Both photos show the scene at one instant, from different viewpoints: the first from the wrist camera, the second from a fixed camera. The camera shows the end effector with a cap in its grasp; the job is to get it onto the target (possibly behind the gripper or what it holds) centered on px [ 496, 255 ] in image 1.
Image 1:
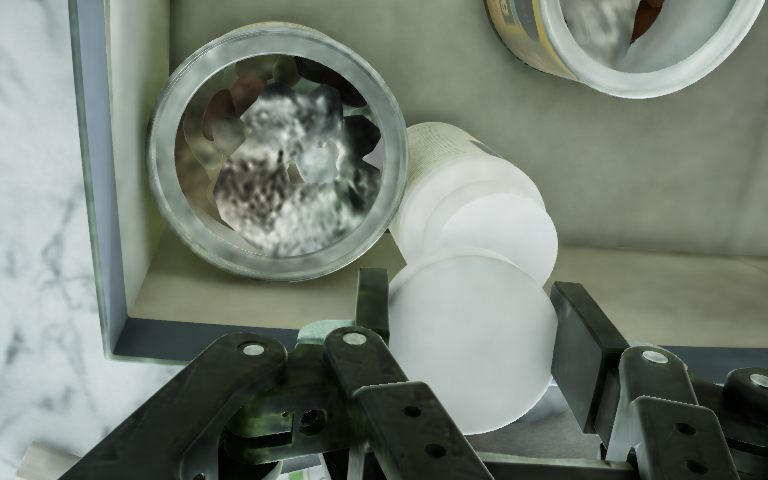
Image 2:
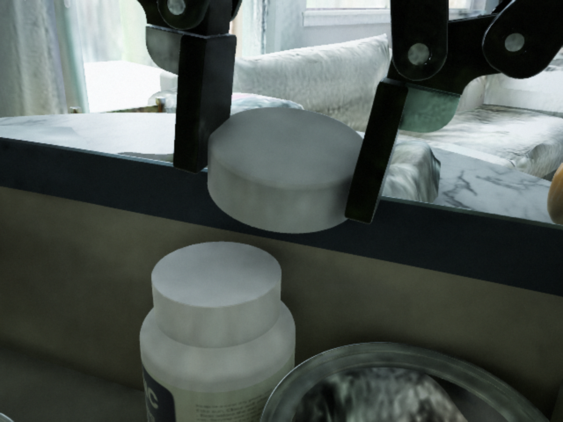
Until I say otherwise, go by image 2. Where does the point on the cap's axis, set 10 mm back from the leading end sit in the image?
(288, 157)
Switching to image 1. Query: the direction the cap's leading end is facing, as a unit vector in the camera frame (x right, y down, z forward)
[-0.04, -0.15, 0.99]
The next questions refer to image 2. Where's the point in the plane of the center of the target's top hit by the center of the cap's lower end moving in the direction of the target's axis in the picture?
(282, 263)
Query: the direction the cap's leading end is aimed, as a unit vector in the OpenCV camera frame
[-0.10, 0.80, 0.60]
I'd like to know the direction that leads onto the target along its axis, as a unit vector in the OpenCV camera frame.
[-0.02, 0.92, 0.40]
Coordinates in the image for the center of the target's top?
(217, 270)
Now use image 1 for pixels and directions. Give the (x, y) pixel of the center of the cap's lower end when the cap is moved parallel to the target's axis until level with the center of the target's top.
(435, 288)
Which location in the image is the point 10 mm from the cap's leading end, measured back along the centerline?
(465, 341)
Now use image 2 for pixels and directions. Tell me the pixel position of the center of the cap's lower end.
(284, 185)
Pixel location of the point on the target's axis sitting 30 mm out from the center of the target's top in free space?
(214, 182)
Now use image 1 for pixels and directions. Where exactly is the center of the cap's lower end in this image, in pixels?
(459, 329)
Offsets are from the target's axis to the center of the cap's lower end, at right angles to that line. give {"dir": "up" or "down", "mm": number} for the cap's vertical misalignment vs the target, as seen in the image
{"dir": "down", "mm": 9.7}
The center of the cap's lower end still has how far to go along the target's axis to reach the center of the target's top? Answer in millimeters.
27.5 mm
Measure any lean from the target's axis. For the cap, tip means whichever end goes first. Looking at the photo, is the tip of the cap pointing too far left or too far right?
It's pointing too far right.
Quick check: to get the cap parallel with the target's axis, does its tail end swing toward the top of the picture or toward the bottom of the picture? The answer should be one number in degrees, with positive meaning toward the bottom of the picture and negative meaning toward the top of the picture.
12
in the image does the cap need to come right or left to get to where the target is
right
